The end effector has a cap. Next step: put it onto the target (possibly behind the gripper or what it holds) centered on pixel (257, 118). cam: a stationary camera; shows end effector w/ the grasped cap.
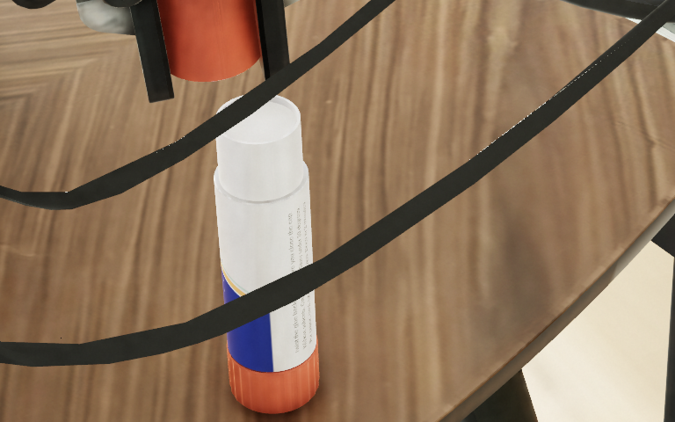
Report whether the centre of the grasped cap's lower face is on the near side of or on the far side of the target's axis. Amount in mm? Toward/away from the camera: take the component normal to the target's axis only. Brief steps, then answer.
Lower end at (211, 51), target at (257, 118)
Gap along the axis ≈ 27.8 mm
Pushed straight on, it lands at (218, 138)
Its miss has a component of 17.0 px to the near side
Scale that way ≈ 2.24 px/mm
Offset = 17.0 / 2.24 = 7.6 mm
Answer: near side, 7.6 mm
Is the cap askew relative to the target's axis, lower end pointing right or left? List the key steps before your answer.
Lower end at (211, 51)
10 mm back along its center line: (206, 19)
If it were straight, that would be at (208, 19)
The difference has a component of 2.1 px left
At about 3.96 px/mm, that's 2.1 / 3.96 = 0.5 mm
Its rear end leans asin(0.5 / 10) = 3° that way, so its lower end points right
Answer: right
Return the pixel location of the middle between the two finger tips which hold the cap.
(213, 63)
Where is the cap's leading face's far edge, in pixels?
(209, 22)
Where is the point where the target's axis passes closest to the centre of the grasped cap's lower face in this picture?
(251, 32)
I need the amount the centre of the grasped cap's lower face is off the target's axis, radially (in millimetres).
13.1 mm
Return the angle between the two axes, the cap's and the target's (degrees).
3 degrees
